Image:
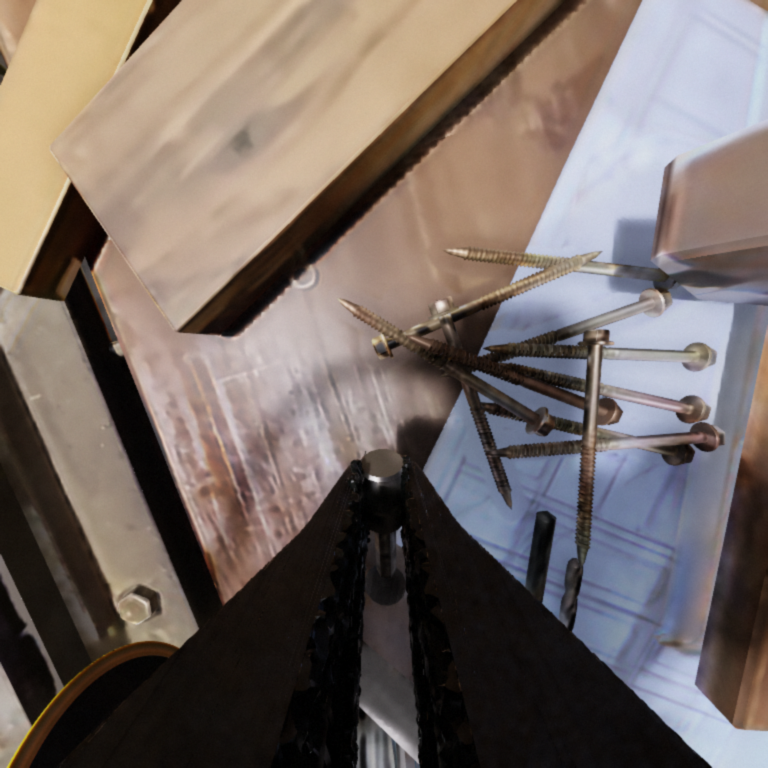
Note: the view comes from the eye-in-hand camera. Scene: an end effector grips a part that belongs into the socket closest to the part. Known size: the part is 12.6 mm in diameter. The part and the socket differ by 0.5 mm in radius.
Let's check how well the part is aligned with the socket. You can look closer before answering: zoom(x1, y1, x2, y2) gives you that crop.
zoom(270, 450, 470, 650)
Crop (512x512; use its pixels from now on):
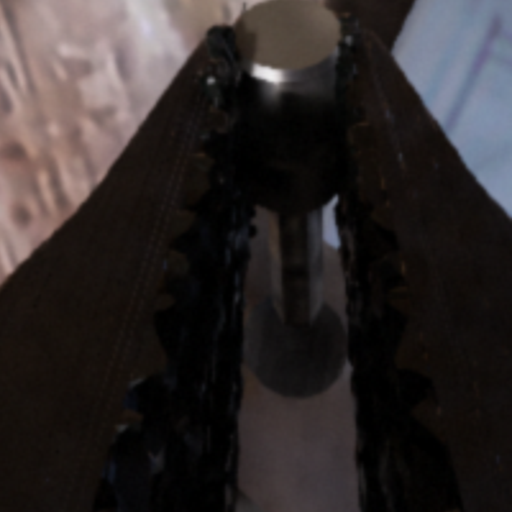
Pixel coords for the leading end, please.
(298, 308)
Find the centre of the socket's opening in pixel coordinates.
(295, 341)
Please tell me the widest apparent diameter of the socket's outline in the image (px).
110 px
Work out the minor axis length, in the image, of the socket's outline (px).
102 px
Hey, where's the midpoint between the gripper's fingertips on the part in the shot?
(291, 66)
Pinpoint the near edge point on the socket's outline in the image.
(285, 397)
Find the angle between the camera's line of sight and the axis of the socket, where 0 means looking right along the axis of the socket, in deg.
30°
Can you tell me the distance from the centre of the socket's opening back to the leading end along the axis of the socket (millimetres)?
1.7 mm
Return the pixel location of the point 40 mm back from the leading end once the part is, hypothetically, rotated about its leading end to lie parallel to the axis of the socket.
(337, 84)
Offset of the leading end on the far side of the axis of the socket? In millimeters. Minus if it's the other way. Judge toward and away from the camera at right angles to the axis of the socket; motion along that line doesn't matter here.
3.3
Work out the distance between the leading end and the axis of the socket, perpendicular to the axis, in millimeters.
3.3 mm
